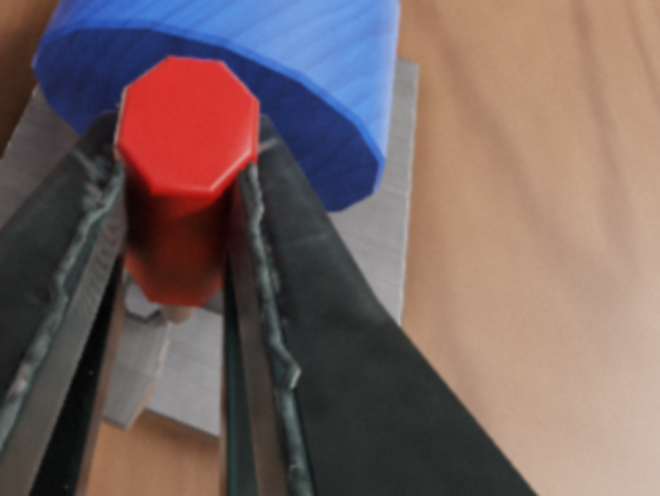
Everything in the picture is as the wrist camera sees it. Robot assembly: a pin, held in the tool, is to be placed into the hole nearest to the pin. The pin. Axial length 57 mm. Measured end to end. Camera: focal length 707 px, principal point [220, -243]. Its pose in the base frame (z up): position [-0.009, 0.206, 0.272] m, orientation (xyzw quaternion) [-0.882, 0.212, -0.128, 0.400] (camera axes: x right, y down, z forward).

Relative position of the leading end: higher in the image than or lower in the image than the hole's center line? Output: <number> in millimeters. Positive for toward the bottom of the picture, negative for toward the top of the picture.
4.3
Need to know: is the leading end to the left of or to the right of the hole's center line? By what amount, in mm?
right, 5.3 mm
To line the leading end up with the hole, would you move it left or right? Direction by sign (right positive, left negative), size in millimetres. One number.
-5.3
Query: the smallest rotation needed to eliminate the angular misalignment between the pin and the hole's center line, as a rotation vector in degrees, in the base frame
[5, -3, 0]
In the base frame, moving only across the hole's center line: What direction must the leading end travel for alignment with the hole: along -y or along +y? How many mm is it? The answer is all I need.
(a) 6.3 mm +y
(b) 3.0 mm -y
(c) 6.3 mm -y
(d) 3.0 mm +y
a
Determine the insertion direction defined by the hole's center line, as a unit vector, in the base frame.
[0.00, 0.00, -1.00]
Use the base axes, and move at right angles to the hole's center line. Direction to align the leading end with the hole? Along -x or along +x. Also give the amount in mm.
-x, 2.6 mm
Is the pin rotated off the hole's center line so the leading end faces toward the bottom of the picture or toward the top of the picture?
down
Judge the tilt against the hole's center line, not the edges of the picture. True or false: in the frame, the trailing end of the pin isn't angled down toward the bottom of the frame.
True
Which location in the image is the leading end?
[176, 314]
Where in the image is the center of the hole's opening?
[144, 286]
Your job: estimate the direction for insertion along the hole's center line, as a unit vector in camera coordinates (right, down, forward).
[-0.06, 0.76, 0.65]
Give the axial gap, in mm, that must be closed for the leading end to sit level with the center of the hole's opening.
Can't tell exactly when looking along the axis: probably 0 to 11 mm. A side view would settle it.
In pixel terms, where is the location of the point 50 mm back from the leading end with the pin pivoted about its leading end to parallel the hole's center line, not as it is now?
[184, 198]
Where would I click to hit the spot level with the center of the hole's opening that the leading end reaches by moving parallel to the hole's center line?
[176, 320]
